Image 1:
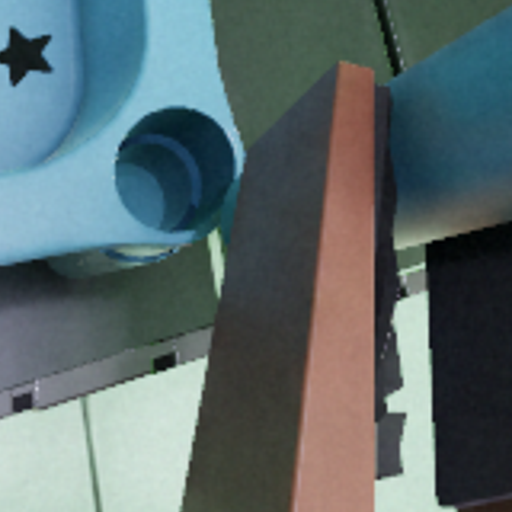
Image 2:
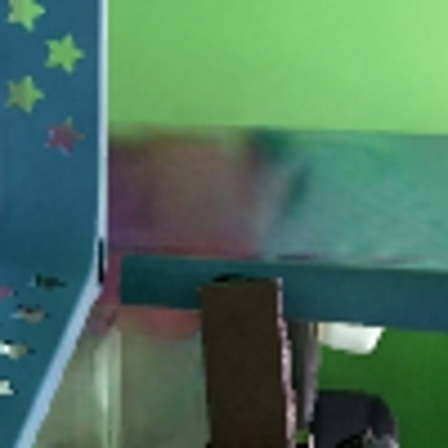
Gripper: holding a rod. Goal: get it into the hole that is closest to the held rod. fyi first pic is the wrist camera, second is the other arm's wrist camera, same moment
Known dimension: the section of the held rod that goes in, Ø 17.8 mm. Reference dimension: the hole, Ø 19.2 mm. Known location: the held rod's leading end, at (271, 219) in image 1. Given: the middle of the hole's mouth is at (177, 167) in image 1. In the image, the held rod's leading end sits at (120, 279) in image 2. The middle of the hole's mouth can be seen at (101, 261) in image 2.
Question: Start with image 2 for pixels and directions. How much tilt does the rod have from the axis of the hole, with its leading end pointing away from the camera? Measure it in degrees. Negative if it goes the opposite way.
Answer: -1

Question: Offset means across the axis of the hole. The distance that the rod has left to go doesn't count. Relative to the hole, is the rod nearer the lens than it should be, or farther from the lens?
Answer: Farther

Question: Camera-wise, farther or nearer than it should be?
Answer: Farther
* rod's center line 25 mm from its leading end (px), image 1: (343, 188)
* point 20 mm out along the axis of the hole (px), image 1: (220, 135)
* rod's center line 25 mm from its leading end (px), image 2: (191, 284)
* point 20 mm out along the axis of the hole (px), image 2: (159, 265)
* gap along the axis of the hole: 5 mm
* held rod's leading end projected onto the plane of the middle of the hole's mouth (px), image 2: (106, 278)
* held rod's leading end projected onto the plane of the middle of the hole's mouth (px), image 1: (259, 224)
